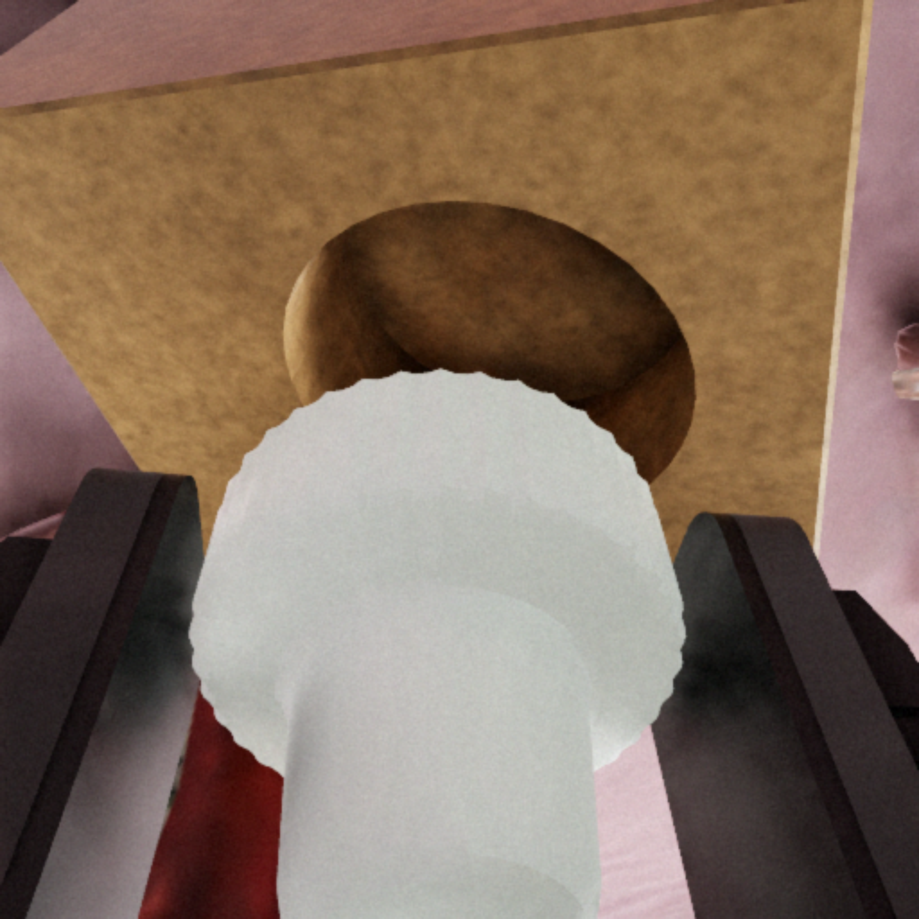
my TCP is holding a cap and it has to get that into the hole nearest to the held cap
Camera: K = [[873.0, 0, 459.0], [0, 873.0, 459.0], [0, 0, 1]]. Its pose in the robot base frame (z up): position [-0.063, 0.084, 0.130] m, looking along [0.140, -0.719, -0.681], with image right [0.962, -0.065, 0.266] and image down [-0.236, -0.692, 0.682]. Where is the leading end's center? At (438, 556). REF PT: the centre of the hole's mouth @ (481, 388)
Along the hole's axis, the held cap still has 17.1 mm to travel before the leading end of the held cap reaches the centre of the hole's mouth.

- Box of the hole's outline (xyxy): [284, 202, 694, 524]
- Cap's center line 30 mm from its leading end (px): (440, 872)
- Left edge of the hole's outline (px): (283, 327)
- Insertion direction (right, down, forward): [0.22, -0.71, 0.67]
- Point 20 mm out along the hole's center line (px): (432, 545)
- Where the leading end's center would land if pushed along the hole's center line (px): (478, 427)
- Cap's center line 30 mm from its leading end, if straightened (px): (333, 902)
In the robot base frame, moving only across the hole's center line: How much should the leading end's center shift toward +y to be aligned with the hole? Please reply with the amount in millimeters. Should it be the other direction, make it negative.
5.4
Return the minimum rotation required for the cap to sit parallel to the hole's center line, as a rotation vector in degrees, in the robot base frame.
[10, -15, 5]
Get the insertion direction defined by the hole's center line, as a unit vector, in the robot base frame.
[0.48, 0.00, -0.88]
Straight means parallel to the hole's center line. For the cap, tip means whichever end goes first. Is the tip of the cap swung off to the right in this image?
No.
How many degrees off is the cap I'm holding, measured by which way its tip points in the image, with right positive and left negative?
-11°
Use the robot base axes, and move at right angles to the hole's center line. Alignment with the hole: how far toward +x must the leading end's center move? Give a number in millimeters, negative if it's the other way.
0.5
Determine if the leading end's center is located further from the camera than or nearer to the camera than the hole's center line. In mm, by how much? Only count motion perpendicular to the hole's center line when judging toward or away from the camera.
Further, 5.4 mm
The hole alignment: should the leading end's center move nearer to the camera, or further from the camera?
Nearer
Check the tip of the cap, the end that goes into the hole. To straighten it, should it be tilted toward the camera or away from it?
Toward the camera
